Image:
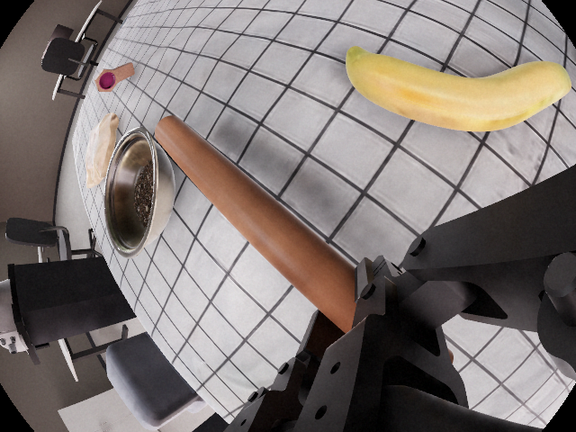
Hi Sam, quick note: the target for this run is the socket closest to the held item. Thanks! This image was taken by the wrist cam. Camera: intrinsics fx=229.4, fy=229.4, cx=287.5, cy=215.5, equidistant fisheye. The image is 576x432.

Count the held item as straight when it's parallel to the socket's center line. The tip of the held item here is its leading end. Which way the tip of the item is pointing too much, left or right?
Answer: It points too much to the right.
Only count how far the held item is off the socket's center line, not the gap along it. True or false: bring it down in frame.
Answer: False
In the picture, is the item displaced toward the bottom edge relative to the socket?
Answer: Yes
